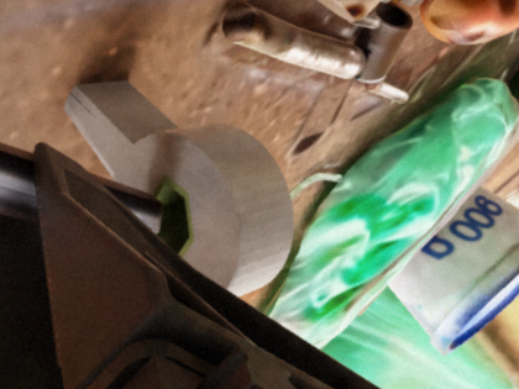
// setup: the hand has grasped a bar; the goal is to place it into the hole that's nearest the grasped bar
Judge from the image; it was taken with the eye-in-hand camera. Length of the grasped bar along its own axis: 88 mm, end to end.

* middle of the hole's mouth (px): (169, 221)
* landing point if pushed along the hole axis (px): (156, 220)
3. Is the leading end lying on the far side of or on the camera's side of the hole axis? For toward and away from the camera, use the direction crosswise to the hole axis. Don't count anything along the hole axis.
far side
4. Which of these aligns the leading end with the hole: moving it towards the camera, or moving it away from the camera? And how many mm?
towards, 4.9 mm
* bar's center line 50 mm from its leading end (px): (6, 182)
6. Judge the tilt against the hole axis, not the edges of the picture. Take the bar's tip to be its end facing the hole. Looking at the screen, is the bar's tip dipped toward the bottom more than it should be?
Yes
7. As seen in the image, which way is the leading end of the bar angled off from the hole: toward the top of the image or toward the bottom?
bottom
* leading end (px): (149, 222)
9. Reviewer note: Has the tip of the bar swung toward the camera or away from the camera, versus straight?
The tip has swung 10.0° away from the camera.
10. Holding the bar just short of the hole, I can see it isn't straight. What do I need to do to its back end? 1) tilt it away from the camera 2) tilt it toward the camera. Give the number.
1
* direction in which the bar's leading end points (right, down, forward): [0.68, 0.30, 0.67]
